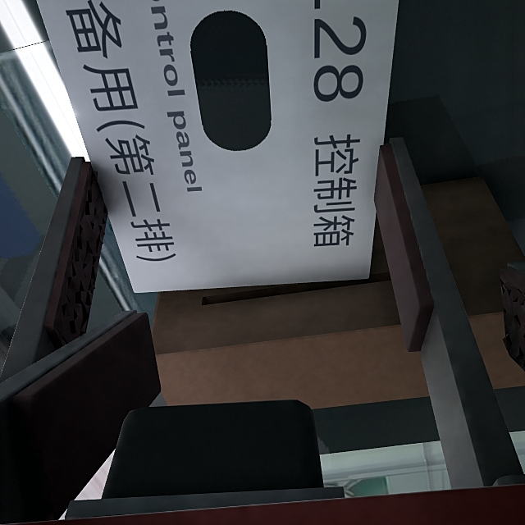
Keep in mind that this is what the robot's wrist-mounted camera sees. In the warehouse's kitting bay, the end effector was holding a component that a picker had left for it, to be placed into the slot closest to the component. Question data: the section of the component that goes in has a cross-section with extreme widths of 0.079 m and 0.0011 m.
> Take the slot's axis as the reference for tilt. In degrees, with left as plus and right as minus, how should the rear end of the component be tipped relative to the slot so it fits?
+6°
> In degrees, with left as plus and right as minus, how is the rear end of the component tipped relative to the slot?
-6°
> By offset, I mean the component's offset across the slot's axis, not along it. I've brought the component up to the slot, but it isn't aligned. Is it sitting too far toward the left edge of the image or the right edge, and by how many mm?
The left edge, 22.8 mm
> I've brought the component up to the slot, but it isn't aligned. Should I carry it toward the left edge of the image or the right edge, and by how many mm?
The right edge, 22.8 mm
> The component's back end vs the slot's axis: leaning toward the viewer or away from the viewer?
Toward
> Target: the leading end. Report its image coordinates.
[250, 285]
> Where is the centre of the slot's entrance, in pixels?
[320, 285]
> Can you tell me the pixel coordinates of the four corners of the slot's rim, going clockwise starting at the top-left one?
[202, 297], [442, 264], [445, 272], [201, 305]
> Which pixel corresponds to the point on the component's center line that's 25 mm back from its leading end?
[245, 231]
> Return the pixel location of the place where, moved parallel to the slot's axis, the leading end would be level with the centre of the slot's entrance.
[253, 295]
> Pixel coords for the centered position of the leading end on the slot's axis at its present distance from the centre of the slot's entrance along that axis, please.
[318, 274]
